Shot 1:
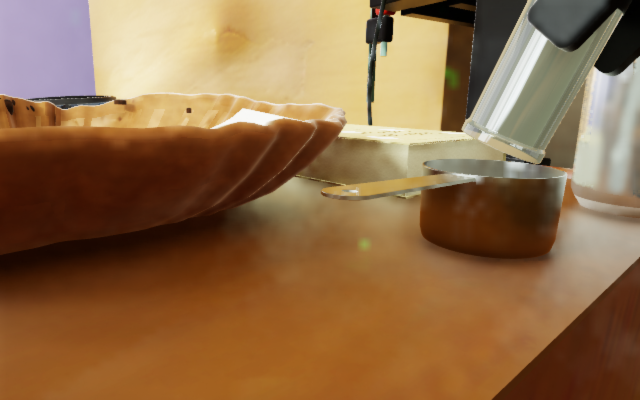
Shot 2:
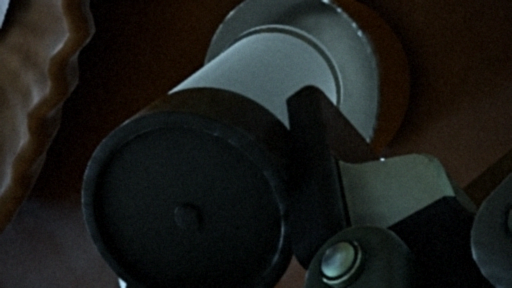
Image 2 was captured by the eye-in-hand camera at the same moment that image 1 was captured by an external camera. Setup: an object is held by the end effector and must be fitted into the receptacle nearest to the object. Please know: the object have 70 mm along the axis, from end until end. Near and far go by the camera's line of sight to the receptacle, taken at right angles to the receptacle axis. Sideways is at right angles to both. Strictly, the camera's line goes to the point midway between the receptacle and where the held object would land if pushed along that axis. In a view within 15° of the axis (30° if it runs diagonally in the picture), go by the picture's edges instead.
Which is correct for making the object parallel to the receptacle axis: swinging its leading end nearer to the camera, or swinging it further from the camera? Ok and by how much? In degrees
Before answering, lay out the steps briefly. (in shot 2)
Leading end at [276, 90]
50 mm back along its center line: [223, 166]
If it were straight, that would be at [137, 118]
The difference has a component of 61.6 px nearer to the camera
At about 4.32 px/mm, that's 61.6 / 4.32 = 14.3 mm
Its back end leans asin(14.3 / 50) = 17° that way, so its leading end points further from the camera
Answer: nearer, 17°
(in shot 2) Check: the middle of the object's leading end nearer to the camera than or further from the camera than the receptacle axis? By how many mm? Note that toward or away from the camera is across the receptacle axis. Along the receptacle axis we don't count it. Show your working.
Shot 2: leading end at [276, 90], receptacle at [282, 93]
Shot 1: leading end at [499, 145], receptacle at [490, 167]
Let g be the gap along the axis, d the offset away from shot 2's camera, and s the offset downward in shot 2
s ≈ -1.0 mm
In shot 2 it looks 1.4 mm out along the axis: 0.5 g + 0.87 d + 0.01 s = 1.4
In shot 1 it looks 8.9 mm out along the axis: 0.99 g - 0.07 d - 0.11 s = 8.9
Solving: g = 8.6 mm, d = -3.3 mm
Answer: nearer, 3.3 mm
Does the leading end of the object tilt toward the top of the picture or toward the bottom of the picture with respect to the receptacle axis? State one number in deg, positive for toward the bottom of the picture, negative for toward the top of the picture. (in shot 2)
-13
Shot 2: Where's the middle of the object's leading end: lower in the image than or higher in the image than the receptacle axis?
higher
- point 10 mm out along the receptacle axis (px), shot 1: [493, 142]
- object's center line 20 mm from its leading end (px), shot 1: [524, 98]
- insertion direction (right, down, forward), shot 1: [-0.03, 0.98, 0.22]
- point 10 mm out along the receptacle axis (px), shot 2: [263, 97]
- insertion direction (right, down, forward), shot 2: [0.53, -0.18, 0.83]
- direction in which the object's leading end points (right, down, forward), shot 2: [0.22, -0.35, 0.91]
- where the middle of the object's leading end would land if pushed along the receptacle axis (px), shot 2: [293, 87]
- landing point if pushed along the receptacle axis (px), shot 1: [497, 167]
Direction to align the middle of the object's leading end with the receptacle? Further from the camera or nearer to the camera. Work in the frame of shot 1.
nearer
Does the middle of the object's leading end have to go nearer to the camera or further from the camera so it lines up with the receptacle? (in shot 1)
nearer
